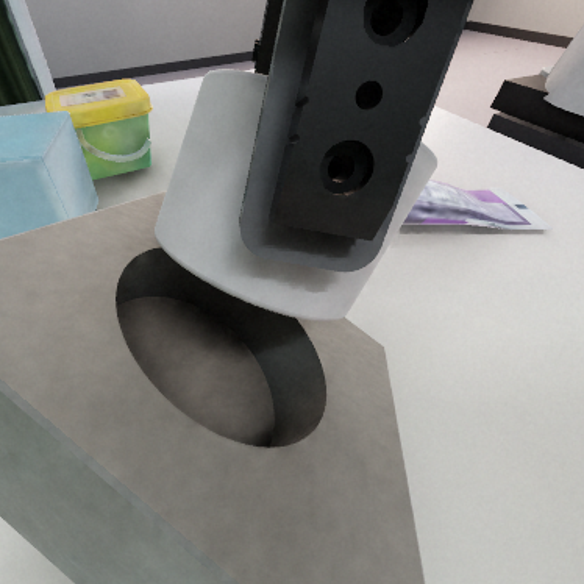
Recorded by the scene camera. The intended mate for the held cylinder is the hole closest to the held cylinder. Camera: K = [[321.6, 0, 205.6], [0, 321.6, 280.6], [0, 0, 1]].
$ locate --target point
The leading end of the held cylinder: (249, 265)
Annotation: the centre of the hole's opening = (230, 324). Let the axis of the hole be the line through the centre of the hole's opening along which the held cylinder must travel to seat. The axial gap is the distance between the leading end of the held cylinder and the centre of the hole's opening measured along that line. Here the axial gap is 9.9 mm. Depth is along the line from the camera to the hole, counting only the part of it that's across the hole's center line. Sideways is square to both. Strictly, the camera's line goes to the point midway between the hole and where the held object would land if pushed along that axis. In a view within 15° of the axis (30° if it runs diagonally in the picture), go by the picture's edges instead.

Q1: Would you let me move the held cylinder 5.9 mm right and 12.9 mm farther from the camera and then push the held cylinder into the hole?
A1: Not yet. That move goes the wrong way. Tilt the held cylinder's tail end 13 degrees right and 9 degrees closer to the camera, pivoting on its leading end. Move the held cylinder 5.9 mm right and 12.9 mm closer to the camera. Then push it straight in.
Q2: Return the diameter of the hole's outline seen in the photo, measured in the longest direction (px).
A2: 249 px
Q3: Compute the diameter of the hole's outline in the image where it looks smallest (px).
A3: 150 px
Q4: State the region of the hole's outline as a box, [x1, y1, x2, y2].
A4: [115, 246, 325, 447]
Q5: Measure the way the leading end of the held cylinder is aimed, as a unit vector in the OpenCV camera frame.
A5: [-0.36, 0.87, 0.35]
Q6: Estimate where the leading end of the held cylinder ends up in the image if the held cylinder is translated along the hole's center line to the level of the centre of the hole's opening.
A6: (230, 290)
